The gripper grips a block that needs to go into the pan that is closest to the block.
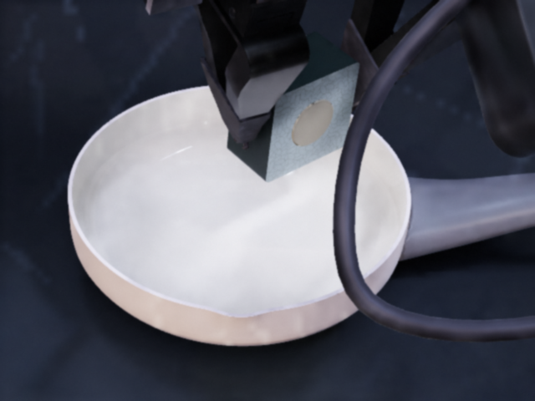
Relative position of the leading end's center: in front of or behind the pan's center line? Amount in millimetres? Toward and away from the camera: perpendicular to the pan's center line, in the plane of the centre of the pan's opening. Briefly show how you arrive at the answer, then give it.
Leading end at [286, 148], pan at [237, 187]
Gap along the axis ≈ 4.2 mm
Pushed straight in, it lands at [285, 157]
Its miss has a component of 33.2 px away from the viewer
Scale that way ≈ 1.86 px/mm
Offset = 33.2 / 1.86 = 17.8 mm
=> behind, 17.8 mm
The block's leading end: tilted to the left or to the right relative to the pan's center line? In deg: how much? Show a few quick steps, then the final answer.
Leading end at [286, 148]
30 mm back along its center line: [296, 78]
If it were straight, that would be at [291, 78]
The difference has a component of 4.2 px to the right
At about 3.01 px/mm, that's 4.2 / 3.01 = 1.4 mm
Its tail end leans asin(1.4 / 30) = 3° that way, so its leading end points to the left
=> left, 3 degrees
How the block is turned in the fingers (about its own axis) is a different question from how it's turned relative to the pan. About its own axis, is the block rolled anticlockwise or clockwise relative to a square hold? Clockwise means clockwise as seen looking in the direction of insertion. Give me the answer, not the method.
anticlockwise
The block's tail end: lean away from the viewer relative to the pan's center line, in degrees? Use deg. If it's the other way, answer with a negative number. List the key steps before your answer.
If it were straight, the block would be seen about 51° from end-on
It's seen about 51° from end-on
Its tail end leans 51 - 51 = 0°
=> 0
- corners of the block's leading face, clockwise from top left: [226, 150], [306, 114], [345, 145], [265, 184]
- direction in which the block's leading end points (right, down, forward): [-0.10, 0.74, 0.66]
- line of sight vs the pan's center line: 50 degrees
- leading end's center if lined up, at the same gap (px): [237, 178]
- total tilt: 3 degrees
